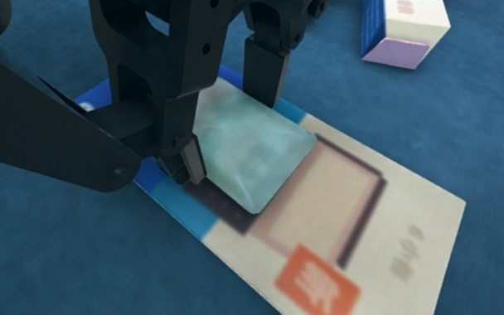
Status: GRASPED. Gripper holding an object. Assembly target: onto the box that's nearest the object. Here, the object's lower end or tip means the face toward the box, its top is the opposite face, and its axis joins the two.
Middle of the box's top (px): (240, 150)
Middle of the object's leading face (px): (227, 130)
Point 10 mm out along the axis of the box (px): (240, 141)
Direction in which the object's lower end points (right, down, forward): [-0.02, 0.49, 0.87]
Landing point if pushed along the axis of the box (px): (227, 134)

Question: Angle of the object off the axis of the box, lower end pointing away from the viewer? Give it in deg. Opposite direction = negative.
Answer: 0

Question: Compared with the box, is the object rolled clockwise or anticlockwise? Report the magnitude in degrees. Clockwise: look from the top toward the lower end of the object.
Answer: Clockwise, 1°

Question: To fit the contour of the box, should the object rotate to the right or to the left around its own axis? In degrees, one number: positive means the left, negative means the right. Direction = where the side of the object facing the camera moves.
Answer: -1

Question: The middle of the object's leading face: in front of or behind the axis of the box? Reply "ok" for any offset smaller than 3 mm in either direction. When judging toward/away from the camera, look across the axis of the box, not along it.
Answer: Behind

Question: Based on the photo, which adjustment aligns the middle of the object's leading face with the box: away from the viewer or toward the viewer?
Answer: Toward

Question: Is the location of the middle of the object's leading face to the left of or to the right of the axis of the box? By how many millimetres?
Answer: Left, 7.1 mm
